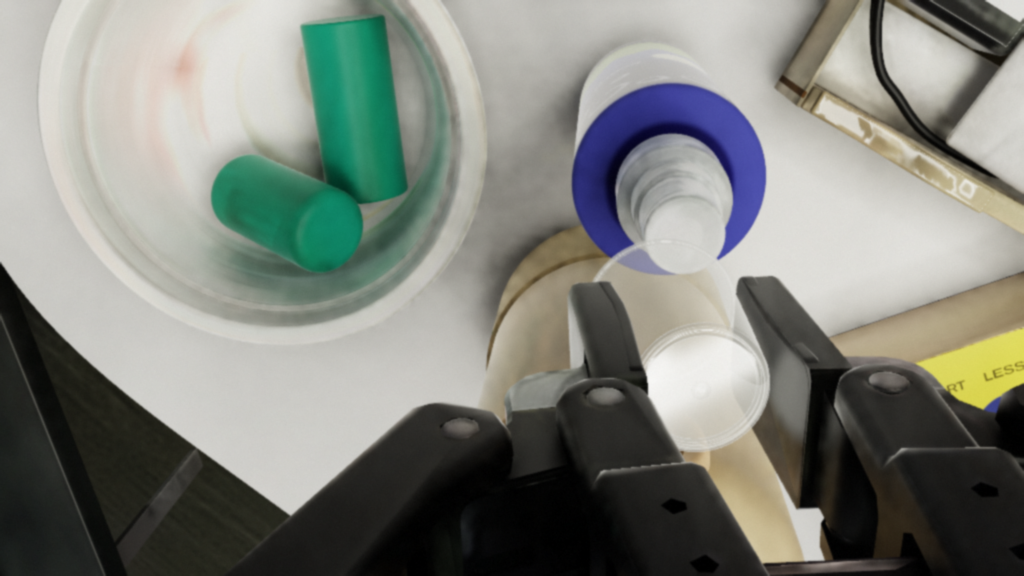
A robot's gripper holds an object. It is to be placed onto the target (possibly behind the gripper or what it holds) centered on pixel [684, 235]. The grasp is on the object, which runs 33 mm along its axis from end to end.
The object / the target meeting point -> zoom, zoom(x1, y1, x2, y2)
zoom(470, 120, 810, 460)
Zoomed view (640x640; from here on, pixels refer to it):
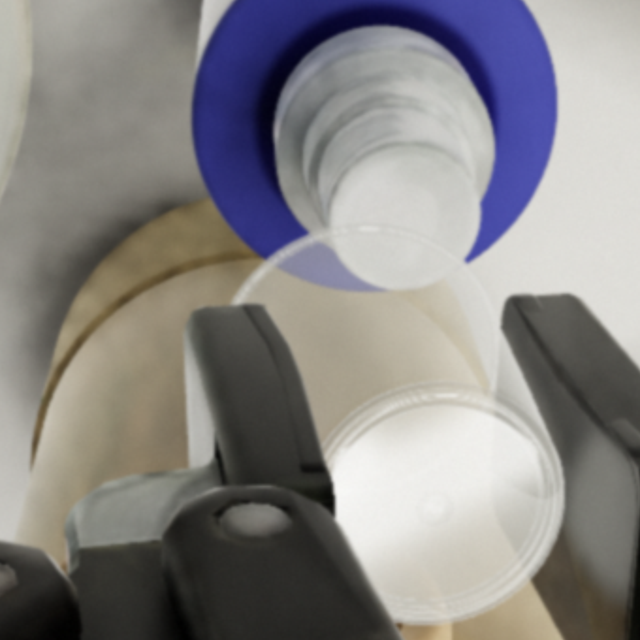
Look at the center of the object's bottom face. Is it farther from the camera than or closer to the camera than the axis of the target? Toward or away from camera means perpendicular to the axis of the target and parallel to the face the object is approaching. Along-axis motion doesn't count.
Farther
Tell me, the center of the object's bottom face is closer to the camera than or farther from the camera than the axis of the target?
Farther
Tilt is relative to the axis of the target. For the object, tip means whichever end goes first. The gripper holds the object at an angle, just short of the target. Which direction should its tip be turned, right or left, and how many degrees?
Right, 7 degrees
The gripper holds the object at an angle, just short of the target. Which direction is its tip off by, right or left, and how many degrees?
Left, 7 degrees
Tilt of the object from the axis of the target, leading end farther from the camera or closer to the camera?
Closer
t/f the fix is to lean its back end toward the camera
true
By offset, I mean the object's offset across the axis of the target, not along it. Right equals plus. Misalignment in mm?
-8 mm
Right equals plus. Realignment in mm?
8 mm
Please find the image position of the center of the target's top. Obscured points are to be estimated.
(403, 217)
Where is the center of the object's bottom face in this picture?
(357, 360)
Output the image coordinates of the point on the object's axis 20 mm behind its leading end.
(401, 443)
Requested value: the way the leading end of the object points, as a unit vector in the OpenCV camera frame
[-0.05, -0.33, 0.94]
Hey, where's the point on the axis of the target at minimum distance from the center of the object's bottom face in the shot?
(437, 329)
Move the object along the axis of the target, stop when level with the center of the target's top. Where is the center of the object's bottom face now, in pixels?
(337, 244)
